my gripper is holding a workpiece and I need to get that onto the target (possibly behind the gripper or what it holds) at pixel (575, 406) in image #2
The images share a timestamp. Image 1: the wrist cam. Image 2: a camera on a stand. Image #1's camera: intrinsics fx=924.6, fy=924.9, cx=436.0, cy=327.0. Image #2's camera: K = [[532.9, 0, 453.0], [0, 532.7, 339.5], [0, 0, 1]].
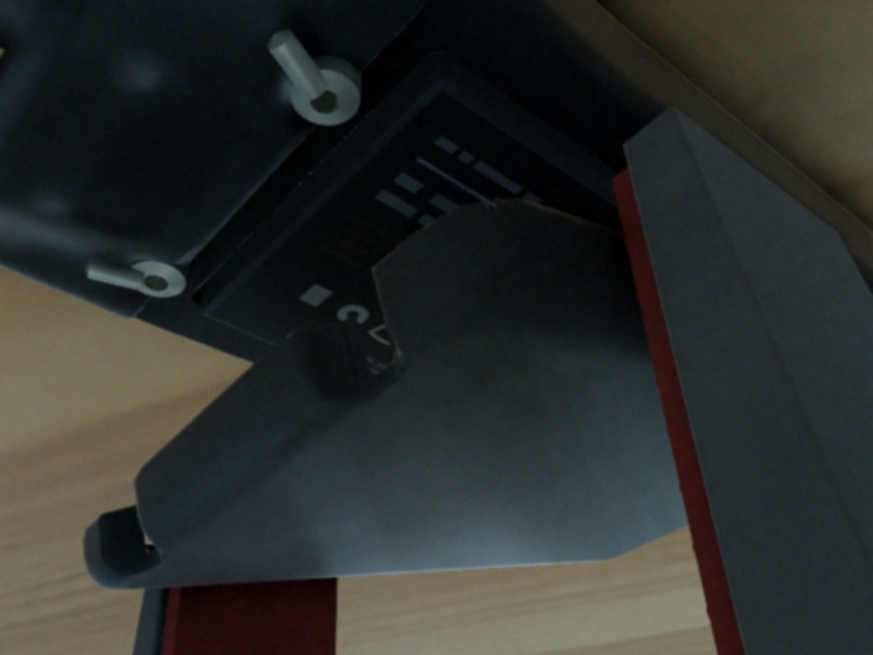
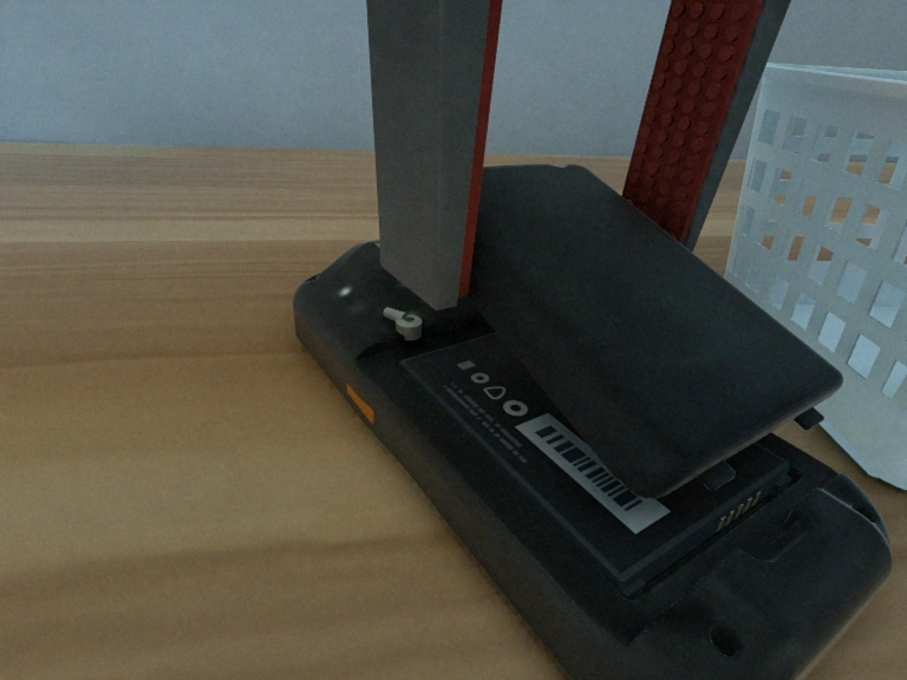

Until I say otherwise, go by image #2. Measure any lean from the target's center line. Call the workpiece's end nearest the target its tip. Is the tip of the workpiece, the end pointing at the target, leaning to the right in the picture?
No
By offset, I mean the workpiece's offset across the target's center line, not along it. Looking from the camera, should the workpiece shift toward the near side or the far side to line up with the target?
Near side
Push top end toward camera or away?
away
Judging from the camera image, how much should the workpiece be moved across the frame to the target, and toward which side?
1.0 mm toward the left
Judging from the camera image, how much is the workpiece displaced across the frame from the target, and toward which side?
1.0 mm toward the right
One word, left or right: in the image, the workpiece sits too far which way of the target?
right
